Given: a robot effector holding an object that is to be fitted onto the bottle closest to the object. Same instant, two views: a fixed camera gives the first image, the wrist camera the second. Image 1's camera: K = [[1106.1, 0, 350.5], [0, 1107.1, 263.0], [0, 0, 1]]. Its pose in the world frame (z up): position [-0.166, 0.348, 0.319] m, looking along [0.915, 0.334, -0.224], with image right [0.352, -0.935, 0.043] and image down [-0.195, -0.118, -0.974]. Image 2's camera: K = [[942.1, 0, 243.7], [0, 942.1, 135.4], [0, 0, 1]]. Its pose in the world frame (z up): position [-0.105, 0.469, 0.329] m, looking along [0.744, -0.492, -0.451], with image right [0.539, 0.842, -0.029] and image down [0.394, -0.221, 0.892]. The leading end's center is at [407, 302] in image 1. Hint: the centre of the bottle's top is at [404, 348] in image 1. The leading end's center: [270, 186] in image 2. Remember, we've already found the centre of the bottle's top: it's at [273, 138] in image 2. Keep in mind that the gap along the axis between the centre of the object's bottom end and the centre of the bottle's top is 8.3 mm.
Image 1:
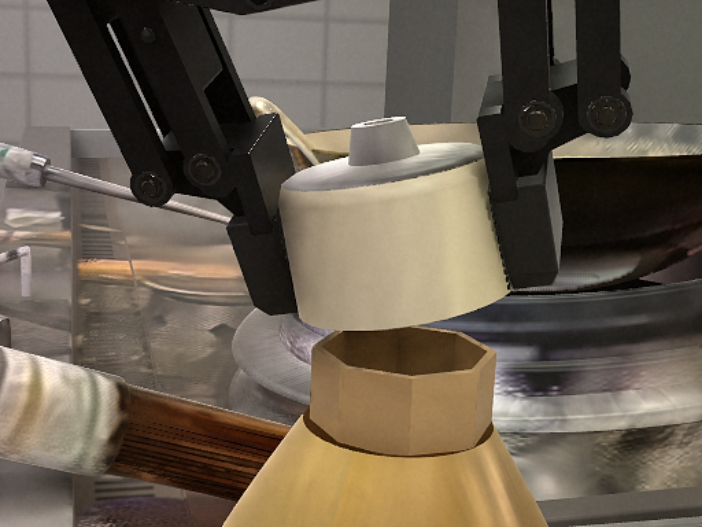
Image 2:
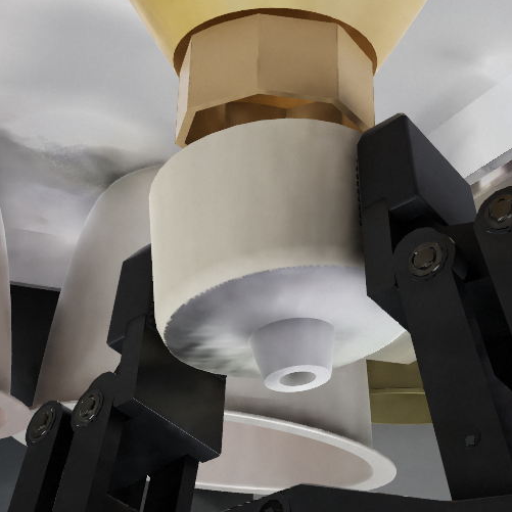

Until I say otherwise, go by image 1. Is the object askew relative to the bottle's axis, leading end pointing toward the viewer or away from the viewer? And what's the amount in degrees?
1.1° away

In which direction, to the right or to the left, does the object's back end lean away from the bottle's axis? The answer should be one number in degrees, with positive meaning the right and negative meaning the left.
-12.1

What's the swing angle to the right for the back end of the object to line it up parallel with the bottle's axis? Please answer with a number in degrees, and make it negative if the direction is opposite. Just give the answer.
12.1
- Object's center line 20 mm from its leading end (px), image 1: [389, 186]
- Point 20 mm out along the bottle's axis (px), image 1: [411, 233]
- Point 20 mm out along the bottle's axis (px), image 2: [271, 260]
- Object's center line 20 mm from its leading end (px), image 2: [286, 305]
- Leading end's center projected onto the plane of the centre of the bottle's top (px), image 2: [271, 138]
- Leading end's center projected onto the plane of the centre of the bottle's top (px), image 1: [405, 349]
